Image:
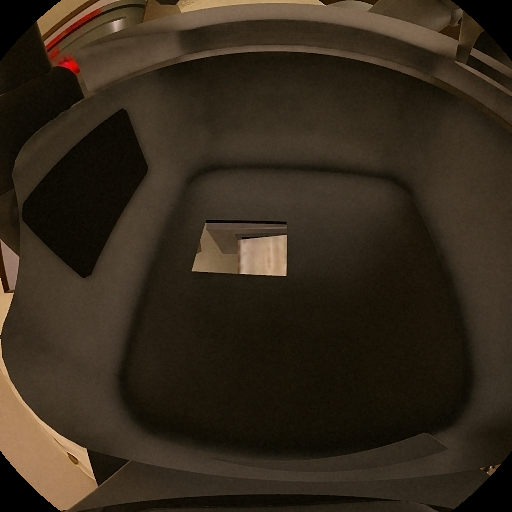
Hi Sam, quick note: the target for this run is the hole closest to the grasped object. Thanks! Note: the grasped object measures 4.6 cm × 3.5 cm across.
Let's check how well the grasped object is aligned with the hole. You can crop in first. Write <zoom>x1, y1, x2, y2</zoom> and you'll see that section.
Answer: <zoom>200, 180, 350, 330</zoom>
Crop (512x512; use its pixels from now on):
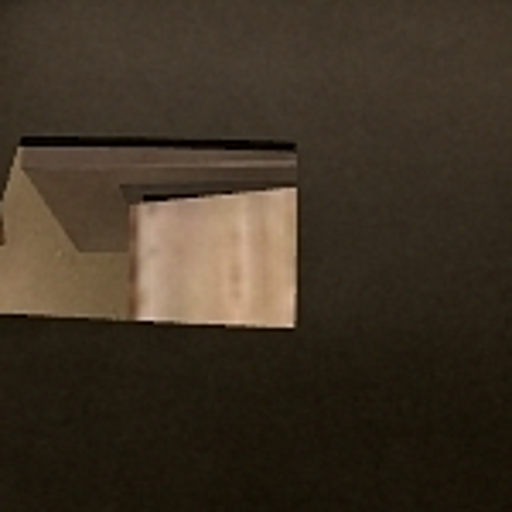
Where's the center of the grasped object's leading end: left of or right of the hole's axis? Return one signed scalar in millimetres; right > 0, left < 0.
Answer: 3.4
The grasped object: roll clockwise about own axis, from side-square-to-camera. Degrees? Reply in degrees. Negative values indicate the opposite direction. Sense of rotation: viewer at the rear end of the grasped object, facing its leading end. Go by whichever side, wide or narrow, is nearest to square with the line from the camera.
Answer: -9
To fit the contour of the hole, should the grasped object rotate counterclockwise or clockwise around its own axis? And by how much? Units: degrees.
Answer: Clockwise, 12°
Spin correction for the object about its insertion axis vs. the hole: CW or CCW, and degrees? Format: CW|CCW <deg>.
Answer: CW 12
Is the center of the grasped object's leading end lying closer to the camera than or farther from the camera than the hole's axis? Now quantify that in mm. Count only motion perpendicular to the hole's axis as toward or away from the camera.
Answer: Closer, 3.0 mm
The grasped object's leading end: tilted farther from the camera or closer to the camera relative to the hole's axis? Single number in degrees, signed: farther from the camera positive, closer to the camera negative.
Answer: 0
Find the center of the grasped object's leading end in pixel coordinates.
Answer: (261, 221)
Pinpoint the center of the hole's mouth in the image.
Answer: (245, 214)
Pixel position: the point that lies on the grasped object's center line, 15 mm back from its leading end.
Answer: (263, 291)
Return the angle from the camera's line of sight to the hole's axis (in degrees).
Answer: 71°
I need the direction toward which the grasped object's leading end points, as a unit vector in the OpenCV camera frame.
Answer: [-0.01, -0.96, 0.28]
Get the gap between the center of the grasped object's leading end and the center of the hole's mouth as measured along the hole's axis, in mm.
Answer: 2.7 mm
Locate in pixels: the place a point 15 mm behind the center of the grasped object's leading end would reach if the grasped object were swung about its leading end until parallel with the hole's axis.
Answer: (262, 291)
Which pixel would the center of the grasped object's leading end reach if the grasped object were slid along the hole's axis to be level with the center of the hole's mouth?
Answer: (260, 209)
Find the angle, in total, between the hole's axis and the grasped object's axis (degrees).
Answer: 1°
